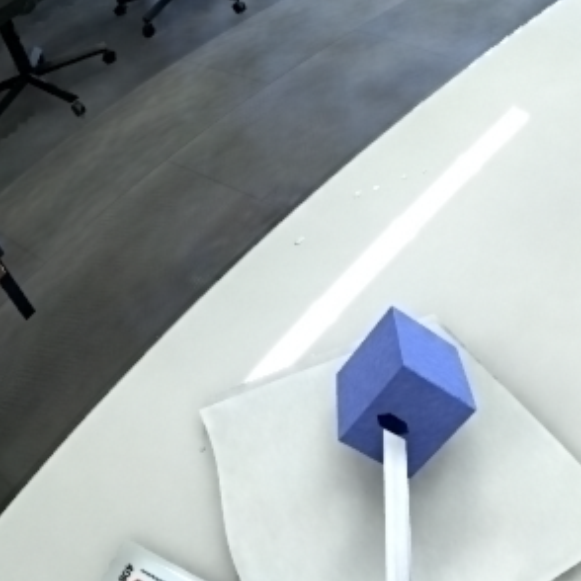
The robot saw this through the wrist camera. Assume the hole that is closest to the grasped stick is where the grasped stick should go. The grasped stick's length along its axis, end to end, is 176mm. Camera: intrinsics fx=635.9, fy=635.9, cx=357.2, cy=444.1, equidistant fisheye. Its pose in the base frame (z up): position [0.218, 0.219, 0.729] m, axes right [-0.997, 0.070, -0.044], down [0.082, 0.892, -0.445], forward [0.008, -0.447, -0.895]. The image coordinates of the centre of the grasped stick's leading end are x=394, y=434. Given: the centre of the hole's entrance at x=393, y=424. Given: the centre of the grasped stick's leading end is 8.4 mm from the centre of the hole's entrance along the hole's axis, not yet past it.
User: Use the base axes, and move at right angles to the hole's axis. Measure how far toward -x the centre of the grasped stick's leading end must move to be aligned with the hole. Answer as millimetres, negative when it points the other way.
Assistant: 0.2

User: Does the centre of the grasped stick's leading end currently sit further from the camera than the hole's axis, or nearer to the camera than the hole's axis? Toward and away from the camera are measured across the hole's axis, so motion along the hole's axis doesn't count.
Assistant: Nearer

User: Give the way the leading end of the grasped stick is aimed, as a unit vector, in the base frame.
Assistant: [-0.07, -0.95, -0.30]

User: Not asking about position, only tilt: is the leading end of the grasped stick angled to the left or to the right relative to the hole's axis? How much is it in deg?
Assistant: Right, 4.1 deg

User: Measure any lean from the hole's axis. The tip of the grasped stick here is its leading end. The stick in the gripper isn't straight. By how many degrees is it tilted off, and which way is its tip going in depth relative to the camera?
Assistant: 7.3°, tip toward the camera

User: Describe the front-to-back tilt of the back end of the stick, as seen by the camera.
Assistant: Leaning away from the camera

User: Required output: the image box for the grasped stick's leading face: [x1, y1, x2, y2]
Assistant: [383, 428, 405, 440]

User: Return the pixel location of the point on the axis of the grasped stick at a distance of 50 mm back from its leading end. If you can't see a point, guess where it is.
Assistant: x=399, y=573

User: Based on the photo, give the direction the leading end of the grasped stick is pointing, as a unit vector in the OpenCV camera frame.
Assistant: [0.01, -0.72, 0.70]

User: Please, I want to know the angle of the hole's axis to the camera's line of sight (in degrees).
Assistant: 36.6 deg

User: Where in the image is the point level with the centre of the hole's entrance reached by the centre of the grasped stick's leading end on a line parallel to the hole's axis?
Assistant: x=392, y=418

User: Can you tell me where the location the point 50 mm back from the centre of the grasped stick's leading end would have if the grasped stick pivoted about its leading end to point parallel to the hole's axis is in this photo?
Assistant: x=411, y=556
